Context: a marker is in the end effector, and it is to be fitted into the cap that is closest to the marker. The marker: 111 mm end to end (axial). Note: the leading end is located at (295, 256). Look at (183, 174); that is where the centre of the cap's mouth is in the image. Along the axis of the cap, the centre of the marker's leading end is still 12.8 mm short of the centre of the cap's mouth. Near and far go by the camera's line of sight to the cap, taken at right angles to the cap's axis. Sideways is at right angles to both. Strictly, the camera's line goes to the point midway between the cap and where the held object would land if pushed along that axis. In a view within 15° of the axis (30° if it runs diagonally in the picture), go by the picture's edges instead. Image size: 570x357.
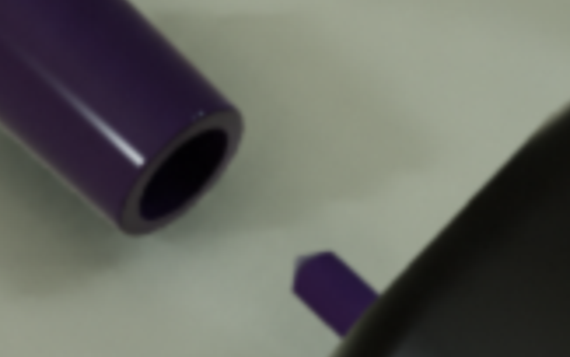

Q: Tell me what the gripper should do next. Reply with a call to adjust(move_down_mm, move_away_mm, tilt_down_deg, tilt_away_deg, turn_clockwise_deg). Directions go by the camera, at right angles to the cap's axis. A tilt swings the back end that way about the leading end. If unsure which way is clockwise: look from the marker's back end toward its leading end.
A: adjust(1.4, 0.9, 0, 1, 0)

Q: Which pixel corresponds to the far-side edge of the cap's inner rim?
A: (200, 189)

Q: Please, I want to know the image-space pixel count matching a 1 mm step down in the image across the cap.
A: 10.7

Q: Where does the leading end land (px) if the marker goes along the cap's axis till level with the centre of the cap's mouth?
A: (191, 160)
